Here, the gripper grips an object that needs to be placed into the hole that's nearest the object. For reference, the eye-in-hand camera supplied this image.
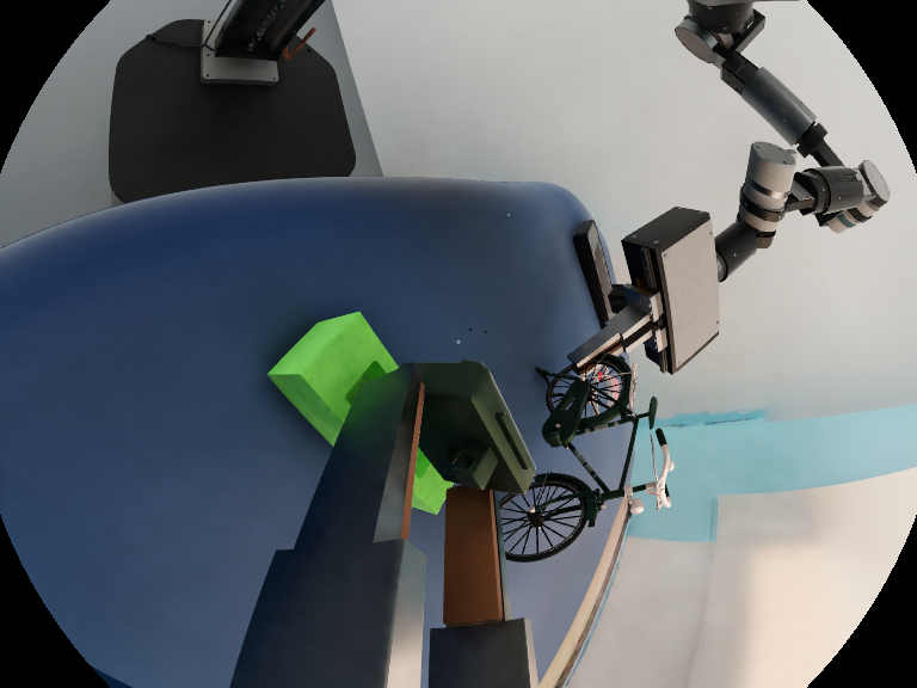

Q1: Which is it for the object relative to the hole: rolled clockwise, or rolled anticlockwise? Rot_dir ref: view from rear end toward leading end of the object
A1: Clockwise
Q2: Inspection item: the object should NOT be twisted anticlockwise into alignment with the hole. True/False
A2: False
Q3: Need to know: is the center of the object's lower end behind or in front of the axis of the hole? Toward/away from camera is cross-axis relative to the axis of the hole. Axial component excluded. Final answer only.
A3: In front
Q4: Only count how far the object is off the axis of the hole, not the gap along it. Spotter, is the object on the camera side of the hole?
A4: Yes
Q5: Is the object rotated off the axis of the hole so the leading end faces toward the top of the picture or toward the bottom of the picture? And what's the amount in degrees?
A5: 0°
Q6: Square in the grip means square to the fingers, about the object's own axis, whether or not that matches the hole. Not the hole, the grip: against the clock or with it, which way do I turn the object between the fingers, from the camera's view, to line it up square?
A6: against
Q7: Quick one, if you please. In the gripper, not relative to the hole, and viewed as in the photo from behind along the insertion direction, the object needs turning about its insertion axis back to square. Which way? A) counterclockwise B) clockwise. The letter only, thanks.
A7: A
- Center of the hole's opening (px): (398, 424)
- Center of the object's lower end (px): (424, 426)
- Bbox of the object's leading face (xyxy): [376, 360, 462, 481]
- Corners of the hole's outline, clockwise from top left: (375, 358), (441, 444), (420, 480), (343, 397)
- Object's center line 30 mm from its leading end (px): (508, 434)
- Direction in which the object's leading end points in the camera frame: [-0.79, 0.08, 0.61]
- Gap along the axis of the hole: 15.5 mm
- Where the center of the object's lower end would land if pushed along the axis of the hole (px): (392, 422)
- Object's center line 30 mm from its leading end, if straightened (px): (508, 434)
